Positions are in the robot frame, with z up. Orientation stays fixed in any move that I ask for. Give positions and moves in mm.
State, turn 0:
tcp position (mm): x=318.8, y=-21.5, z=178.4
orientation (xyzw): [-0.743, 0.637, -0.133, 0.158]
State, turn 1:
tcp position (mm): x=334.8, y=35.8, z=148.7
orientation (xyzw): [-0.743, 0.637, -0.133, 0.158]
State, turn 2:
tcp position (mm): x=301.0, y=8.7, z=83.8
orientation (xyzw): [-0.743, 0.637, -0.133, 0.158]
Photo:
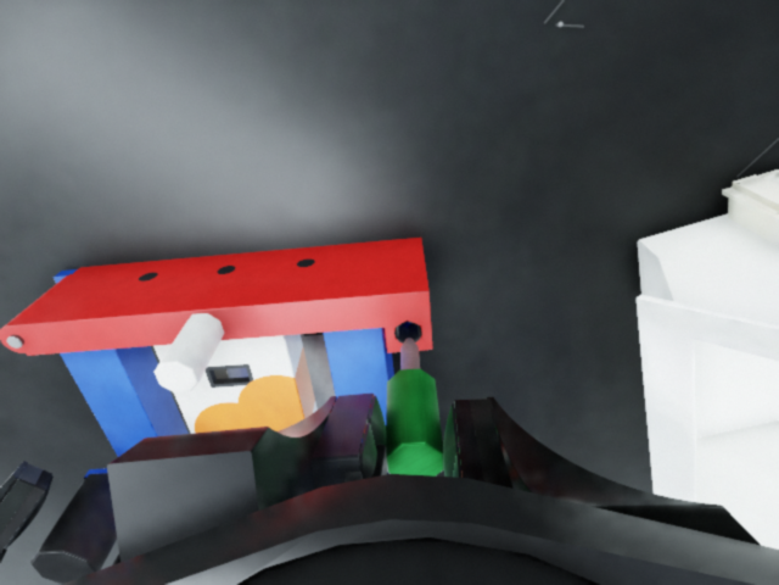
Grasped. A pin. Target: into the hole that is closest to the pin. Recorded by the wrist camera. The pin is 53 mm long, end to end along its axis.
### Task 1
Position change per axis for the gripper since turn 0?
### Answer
x=-17.8, y=30.2, z=-94.6

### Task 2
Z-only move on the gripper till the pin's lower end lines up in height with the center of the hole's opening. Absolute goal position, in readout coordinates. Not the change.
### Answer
x=301.0, y=8.7, z=81.8
